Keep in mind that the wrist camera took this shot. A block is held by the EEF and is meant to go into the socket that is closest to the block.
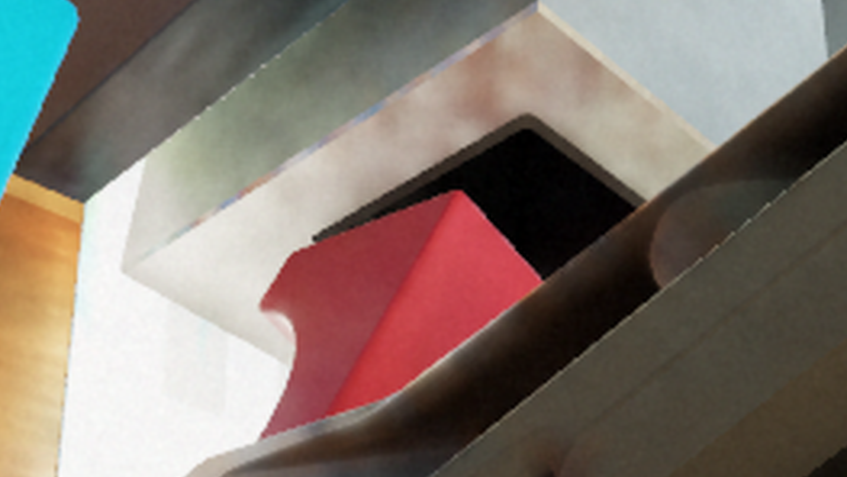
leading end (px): (457, 311)
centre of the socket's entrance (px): (520, 253)
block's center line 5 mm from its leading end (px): (439, 344)
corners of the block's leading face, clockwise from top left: (289, 249), (462, 183), (635, 376), (453, 416)
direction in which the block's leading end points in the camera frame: [0.41, -0.71, 0.57]
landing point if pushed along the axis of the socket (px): (463, 239)

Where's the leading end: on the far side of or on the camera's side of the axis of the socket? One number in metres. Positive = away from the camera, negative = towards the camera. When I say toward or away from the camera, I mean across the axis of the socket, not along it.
-0.0020

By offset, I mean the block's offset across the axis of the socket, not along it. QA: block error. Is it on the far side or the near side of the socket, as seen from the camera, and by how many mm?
Near side, 2.0 mm

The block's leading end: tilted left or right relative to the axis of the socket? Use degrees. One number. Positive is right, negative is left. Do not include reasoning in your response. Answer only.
19

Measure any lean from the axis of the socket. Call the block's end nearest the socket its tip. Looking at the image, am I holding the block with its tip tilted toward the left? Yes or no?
No

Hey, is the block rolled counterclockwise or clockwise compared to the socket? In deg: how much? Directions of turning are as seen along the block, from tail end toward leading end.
1° clockwise

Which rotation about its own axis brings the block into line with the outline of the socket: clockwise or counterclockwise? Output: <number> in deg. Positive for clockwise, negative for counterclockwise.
-1

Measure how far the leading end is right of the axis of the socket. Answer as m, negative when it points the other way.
-0.0067

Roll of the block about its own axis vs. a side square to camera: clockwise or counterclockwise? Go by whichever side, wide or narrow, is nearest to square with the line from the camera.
clockwise

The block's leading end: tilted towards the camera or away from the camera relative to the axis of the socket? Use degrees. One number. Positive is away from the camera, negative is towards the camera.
4

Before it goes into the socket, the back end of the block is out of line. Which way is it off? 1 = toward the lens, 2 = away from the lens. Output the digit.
1
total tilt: 19°
